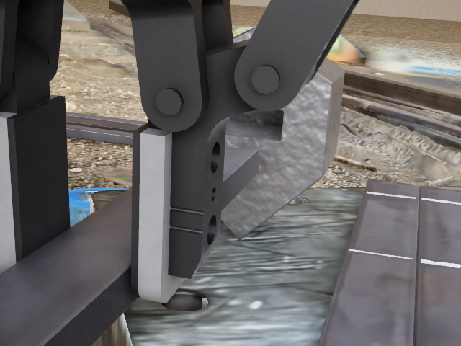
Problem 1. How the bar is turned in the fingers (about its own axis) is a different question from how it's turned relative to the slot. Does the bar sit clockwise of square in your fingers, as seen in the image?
No

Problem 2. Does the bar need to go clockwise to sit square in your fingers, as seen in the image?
Yes

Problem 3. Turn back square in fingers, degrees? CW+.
+6°

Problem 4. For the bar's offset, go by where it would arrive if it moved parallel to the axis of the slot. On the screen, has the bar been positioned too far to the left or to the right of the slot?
It has been positioned too far to the left.

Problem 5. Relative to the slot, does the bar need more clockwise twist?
Yes.

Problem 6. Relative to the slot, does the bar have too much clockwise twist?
No.

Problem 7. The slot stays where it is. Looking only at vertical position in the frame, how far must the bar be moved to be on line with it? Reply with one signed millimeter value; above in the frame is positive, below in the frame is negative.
+9.9 mm
